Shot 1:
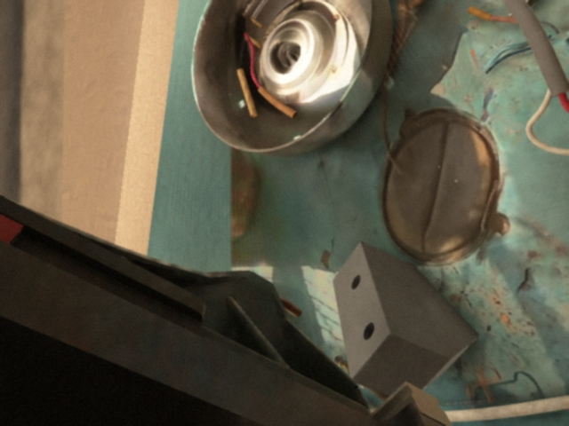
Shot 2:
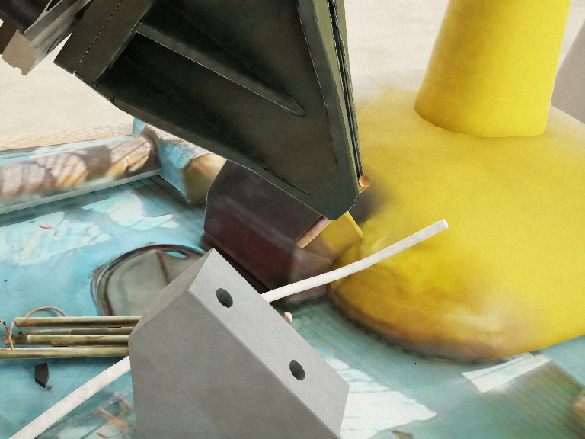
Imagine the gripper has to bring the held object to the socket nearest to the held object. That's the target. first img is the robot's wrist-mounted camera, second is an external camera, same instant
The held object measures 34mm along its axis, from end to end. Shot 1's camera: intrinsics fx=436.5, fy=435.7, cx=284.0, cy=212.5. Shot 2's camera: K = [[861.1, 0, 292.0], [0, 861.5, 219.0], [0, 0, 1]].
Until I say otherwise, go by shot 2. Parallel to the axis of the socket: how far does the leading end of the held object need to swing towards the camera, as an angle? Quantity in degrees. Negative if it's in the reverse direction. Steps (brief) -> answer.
If it were straight, the held object would be seen about 65° from end-on
It's seen about 51° from end-on
Its back end leans 65 - 51 = 14° towards the camera, so its leading end points away from the camera
=> 14
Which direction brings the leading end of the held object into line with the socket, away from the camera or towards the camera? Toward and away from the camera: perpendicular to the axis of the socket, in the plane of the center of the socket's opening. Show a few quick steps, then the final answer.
Shot 2: leading end at (299, 243), socket at (224, 297)
Shot 1: leading end at (299, 313), socket at (368, 331)
Let g be the gap along the axis, d the offset away from shot 2's camera, and s the offset downward in shot 2
s ≈ 1.1 mm
In shot 2 it looks 28.0 mm out along the axis: 0.86 g + 0.52 d = 28.0
In shot 1 it looks 4.0 mm across the axis (down is positive): 0.67 d - 0.74 s = 4.0
Solving: g = 28.2 mm, d = 7.2 mm
=> Towards
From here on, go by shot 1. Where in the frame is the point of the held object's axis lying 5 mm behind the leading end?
(289, 308)
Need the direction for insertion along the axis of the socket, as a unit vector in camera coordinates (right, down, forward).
[0.88, 0.41, 0.23]
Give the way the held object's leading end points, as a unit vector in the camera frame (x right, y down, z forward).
[0.75, 0.51, 0.42]
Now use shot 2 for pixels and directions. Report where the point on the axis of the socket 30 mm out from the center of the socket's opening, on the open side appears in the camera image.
(293, 243)
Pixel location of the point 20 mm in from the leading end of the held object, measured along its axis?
(338, 205)
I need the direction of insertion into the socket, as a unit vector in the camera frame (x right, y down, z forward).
[-0.71, 0.57, 0.41]
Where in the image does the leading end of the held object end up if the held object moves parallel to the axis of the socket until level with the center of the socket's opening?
(236, 293)
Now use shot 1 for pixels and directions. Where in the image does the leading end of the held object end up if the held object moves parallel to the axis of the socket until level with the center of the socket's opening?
(358, 337)
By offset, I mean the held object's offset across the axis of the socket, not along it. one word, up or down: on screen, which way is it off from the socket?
down
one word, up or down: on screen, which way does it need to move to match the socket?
up
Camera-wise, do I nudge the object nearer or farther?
nearer
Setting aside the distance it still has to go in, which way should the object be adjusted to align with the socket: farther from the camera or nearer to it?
Nearer
